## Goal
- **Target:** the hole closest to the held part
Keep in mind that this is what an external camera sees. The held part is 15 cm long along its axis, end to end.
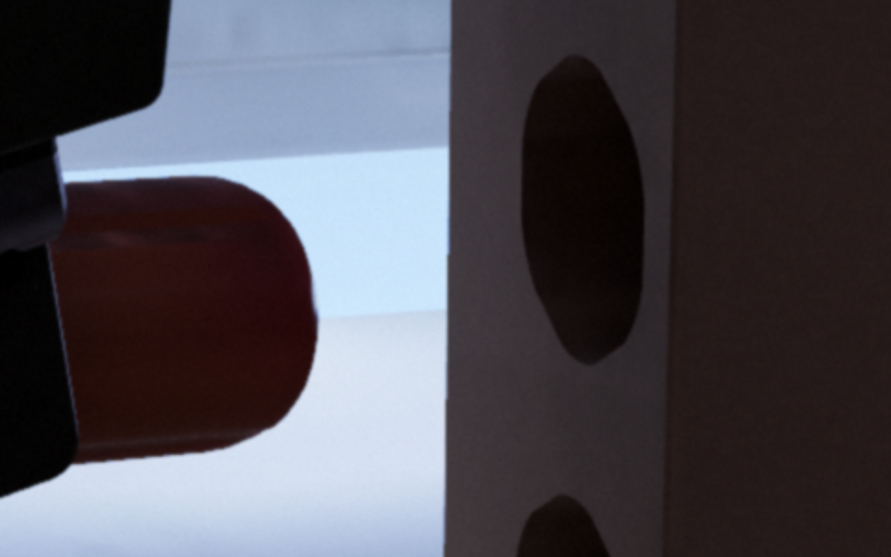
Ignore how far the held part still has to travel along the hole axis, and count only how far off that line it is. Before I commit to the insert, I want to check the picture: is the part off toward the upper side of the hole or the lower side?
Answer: It's off toward the lower side in the picture.
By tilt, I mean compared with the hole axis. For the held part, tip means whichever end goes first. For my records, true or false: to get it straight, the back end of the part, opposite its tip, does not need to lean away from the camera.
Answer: False
